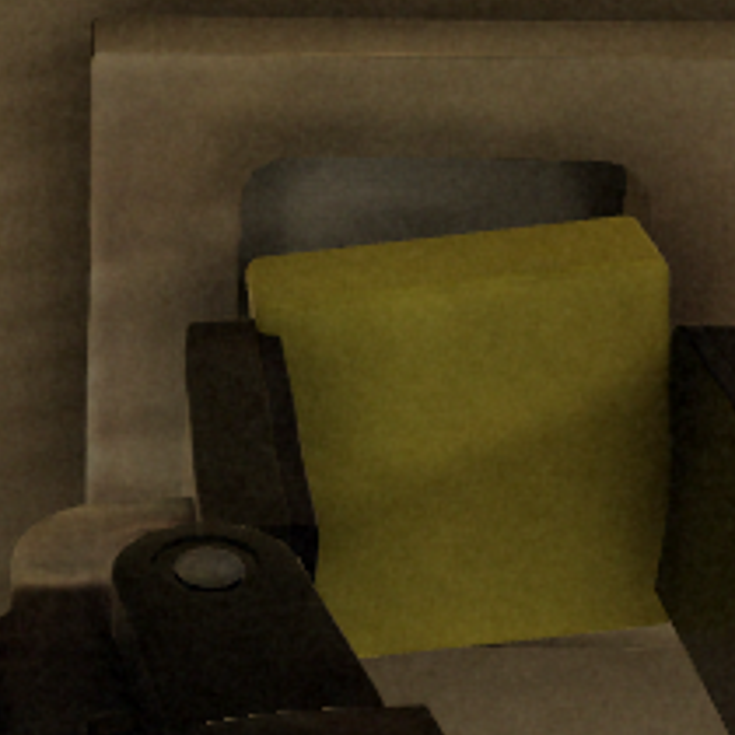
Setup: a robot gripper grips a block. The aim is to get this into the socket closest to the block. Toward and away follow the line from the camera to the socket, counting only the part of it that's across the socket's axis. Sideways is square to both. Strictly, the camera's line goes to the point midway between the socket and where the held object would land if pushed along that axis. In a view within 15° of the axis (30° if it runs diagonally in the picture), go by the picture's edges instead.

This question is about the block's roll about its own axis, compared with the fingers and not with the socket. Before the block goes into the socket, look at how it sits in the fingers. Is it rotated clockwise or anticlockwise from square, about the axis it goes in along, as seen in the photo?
It's rotated anticlockwise from square.

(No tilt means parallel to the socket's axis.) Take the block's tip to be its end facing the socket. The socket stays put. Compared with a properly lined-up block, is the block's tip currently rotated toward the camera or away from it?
The tip is rotated 3° toward the camera.

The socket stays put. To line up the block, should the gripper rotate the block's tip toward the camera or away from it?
Rotate the tip 3° away from the camera.

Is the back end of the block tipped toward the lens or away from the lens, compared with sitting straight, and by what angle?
Away from the lens, 3°

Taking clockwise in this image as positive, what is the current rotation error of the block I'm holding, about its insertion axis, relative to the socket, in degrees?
-7°

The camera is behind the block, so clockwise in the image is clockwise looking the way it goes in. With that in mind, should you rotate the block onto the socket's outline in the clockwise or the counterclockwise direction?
Rotate it in the clockwise direction.
